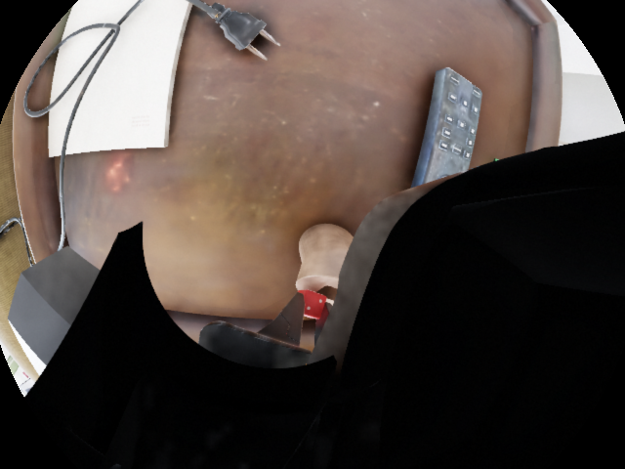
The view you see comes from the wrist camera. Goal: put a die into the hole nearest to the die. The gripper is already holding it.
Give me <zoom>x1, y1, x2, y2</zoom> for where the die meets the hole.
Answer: <zoom>240, 200, 390, 350</zoom>
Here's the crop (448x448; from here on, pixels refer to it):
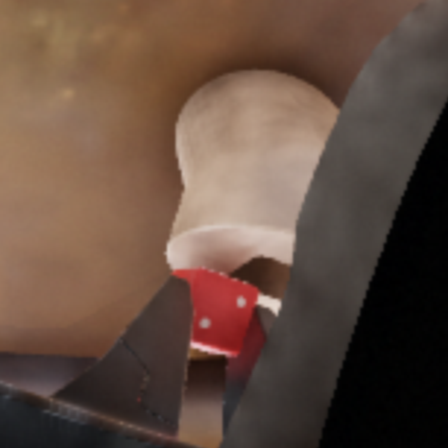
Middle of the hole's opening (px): x=282, y=283
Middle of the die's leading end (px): x=216, y=277
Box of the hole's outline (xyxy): [220, 253, 348, 308]
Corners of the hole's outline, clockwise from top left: x=220, y=280, x=258, y=253, x=348, y=285, x=302, y=308
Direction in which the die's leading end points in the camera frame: [0.27, -0.88, 0.40]
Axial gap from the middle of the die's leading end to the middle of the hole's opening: 1.7 mm
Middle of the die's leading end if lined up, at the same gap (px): x=280, y=291
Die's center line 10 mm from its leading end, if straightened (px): x=204, y=324
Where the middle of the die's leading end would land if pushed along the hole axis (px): x=218, y=269
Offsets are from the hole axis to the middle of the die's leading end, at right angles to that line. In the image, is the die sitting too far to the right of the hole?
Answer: No
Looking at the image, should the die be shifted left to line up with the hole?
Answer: No
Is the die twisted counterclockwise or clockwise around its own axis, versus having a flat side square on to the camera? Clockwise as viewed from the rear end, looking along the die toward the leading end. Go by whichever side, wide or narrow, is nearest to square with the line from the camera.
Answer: Clockwise
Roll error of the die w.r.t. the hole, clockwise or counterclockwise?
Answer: Clockwise
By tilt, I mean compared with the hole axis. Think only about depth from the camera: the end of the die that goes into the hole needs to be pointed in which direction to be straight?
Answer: Away from the camera
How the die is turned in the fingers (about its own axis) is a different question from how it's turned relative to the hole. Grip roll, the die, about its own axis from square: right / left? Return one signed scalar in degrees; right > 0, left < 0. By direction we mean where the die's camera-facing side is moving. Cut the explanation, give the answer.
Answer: 11
